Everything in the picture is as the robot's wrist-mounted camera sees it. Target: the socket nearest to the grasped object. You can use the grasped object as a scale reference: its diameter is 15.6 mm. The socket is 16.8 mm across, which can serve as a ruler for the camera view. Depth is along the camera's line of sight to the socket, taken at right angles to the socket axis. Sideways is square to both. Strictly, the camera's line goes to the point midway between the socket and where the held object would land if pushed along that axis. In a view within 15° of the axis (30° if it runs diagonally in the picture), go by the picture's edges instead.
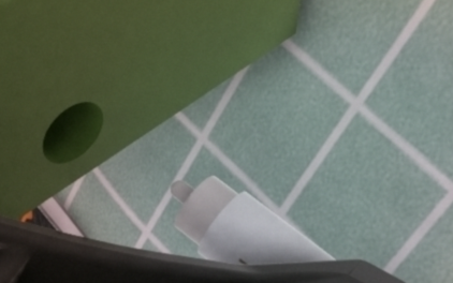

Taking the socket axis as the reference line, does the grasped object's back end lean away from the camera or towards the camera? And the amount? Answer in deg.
away, 12.1 degrees
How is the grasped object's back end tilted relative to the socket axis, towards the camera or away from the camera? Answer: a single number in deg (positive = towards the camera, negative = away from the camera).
-12.1
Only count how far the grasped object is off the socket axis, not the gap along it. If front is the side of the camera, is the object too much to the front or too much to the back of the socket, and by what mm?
Too much to the front, 6 mm.
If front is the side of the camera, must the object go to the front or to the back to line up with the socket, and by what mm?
To the back, 6 mm.
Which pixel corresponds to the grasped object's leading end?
(172, 183)
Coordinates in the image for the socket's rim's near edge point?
(55, 118)
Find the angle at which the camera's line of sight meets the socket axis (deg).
53.3 degrees
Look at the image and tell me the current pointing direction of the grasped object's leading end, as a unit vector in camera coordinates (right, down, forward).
[-0.79, -0.58, 0.17]
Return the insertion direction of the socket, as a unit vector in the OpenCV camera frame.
[-0.75, -0.55, 0.37]
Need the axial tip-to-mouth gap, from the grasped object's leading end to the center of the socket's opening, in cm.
3.1 cm
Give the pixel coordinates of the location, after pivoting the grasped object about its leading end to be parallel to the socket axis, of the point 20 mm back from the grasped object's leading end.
(242, 240)
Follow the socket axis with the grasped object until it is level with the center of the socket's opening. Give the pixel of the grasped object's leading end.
(76, 105)
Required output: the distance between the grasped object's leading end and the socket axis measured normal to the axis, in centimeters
0.8 cm
